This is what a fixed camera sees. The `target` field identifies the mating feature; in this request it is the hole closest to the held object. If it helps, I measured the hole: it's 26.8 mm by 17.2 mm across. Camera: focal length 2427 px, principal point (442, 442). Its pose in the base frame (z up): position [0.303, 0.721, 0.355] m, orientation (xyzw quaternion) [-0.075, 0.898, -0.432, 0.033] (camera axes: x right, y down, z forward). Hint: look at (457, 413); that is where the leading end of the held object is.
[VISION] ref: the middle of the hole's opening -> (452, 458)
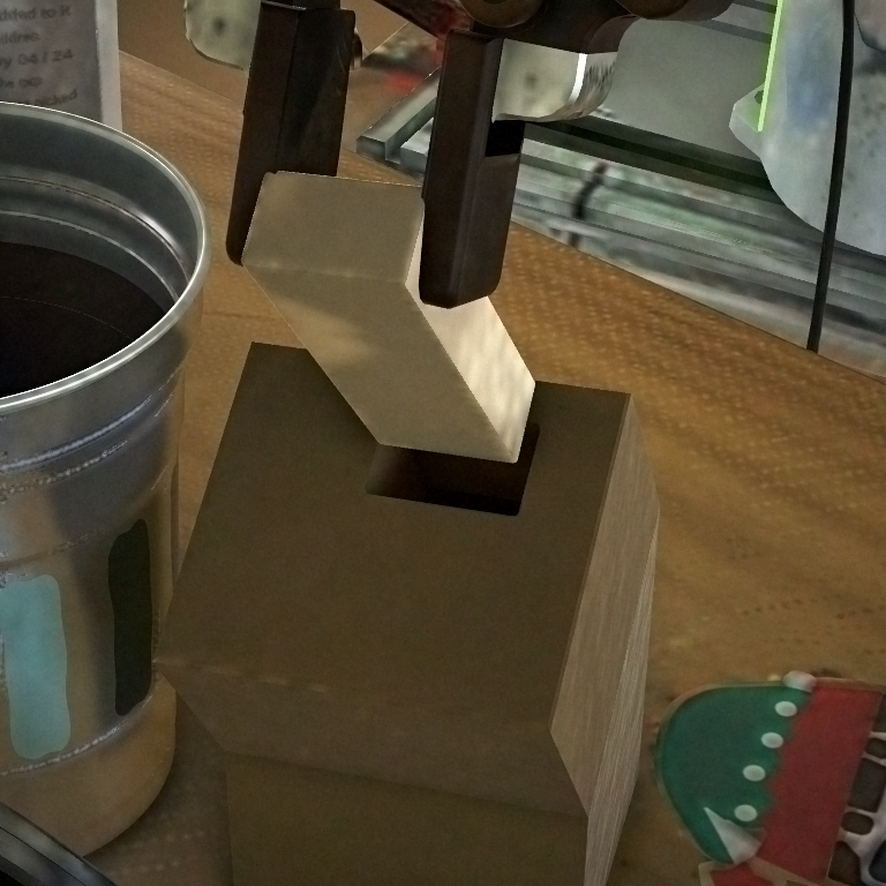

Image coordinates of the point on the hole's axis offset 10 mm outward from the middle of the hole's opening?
(441, 431)

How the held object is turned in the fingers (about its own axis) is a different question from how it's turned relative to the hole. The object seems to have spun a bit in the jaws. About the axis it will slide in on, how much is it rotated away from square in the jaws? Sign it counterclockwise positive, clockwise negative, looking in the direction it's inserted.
5°

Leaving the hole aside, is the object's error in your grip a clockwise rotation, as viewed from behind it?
No

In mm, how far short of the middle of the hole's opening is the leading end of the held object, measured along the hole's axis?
3.5 mm

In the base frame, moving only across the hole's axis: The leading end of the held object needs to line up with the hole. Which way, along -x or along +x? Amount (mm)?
0.5 mm +x

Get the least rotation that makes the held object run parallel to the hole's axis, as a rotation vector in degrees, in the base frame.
[7, -2, 0]

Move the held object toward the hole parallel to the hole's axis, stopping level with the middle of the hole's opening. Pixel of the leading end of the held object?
(461, 423)

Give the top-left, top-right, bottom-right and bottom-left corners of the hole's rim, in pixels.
(388, 402), (541, 423), (518, 516), (363, 493)

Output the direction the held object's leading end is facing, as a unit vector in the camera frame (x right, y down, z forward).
[0.23, 0.33, 0.91]

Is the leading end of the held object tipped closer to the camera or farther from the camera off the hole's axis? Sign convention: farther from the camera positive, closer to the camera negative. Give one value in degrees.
5

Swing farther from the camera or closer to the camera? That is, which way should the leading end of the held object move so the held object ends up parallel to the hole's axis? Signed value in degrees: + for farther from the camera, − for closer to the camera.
-5

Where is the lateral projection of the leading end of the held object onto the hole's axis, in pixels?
(448, 449)

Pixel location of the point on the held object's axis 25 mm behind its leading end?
(420, 358)

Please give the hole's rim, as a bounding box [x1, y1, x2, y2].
[363, 402, 541, 516]

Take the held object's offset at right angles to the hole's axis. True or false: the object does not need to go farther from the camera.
True

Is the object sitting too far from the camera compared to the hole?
Yes

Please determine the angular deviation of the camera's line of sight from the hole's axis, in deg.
28

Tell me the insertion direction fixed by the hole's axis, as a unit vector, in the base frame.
[-0.12, -0.44, -0.89]

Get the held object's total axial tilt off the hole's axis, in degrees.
7
